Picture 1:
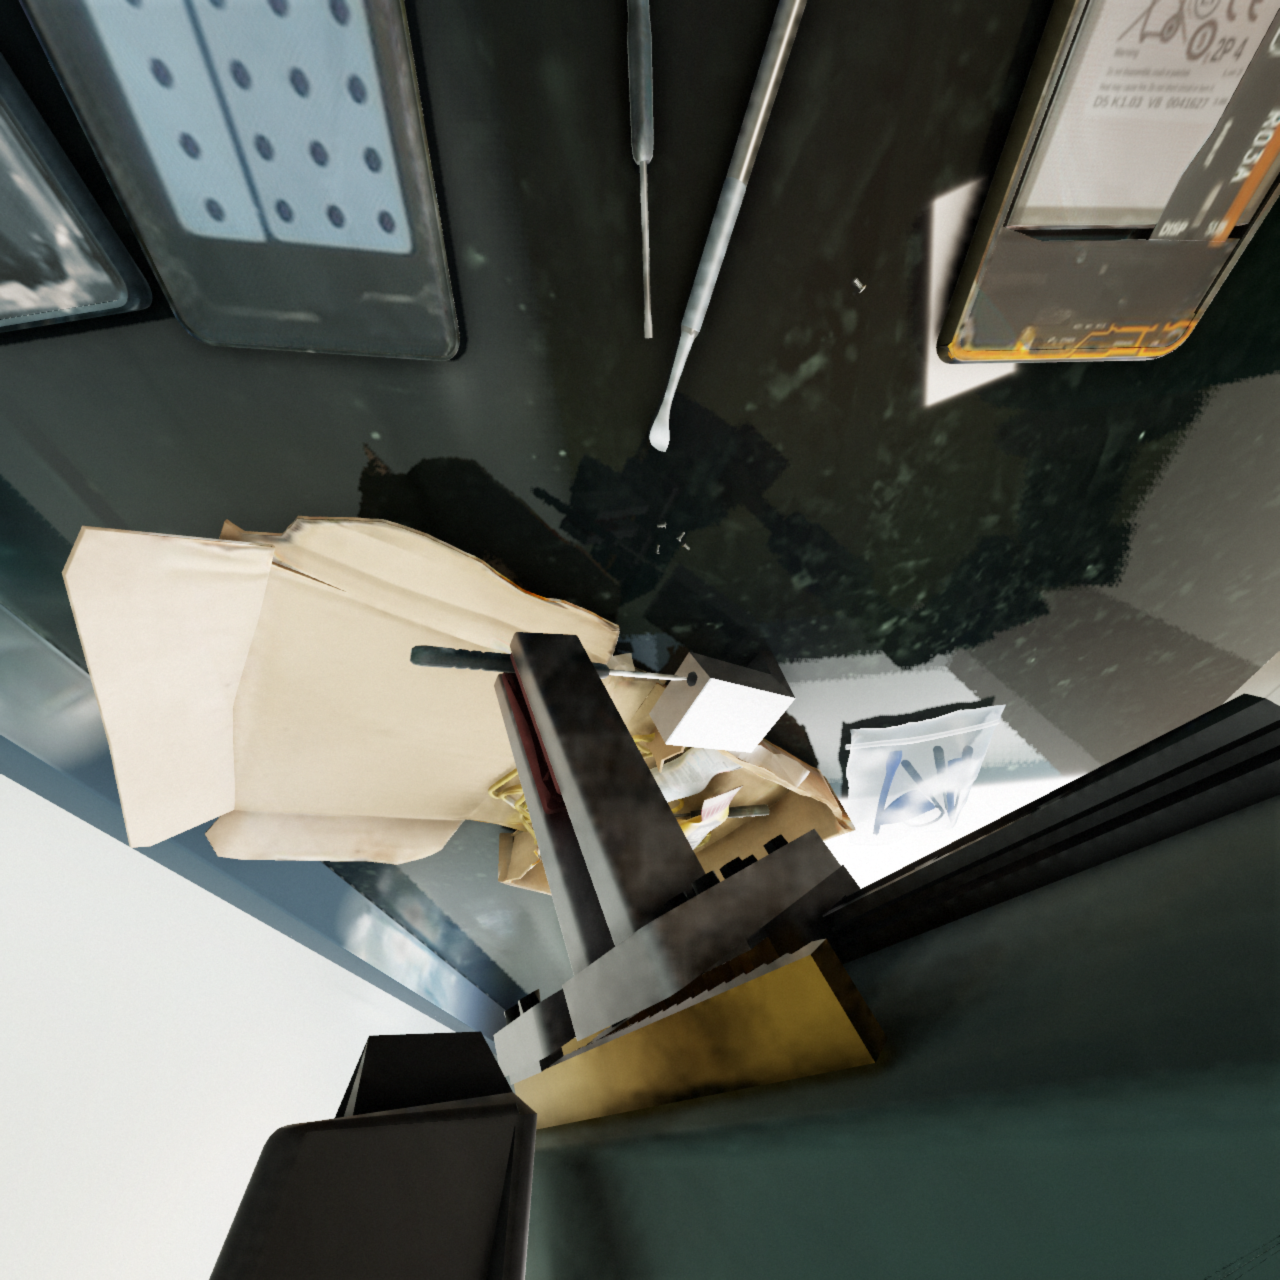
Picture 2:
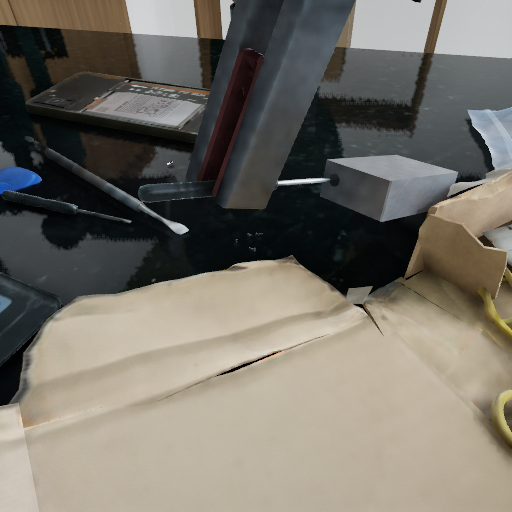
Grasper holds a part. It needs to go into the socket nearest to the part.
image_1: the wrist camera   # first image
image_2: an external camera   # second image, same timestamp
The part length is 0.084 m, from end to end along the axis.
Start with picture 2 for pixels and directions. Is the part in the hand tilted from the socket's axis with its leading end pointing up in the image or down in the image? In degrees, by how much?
Down, 1°
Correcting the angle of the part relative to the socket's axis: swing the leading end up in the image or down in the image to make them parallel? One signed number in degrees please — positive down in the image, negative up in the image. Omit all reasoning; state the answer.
-1
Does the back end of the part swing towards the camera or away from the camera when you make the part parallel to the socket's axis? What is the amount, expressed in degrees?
Away, 6°
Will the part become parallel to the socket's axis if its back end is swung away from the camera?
Yes
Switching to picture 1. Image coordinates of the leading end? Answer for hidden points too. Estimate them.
(686, 678)
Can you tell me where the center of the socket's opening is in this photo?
(691, 679)
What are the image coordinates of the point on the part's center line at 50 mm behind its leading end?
(550, 667)
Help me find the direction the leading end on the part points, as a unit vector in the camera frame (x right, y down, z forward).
[0.82, 0.12, 0.56]
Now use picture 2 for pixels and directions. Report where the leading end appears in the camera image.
(329, 179)
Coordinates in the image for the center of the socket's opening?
(334, 180)
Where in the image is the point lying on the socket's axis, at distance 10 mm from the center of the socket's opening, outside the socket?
(317, 181)
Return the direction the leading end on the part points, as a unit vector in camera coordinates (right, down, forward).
[0.71, -0.17, 0.68]
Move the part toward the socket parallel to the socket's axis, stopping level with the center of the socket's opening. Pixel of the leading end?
(334, 178)
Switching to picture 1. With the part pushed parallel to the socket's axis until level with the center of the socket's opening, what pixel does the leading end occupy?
(692, 680)
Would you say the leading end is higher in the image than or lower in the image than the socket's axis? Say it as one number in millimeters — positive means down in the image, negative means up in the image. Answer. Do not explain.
0
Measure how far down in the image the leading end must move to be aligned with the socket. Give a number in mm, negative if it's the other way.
0
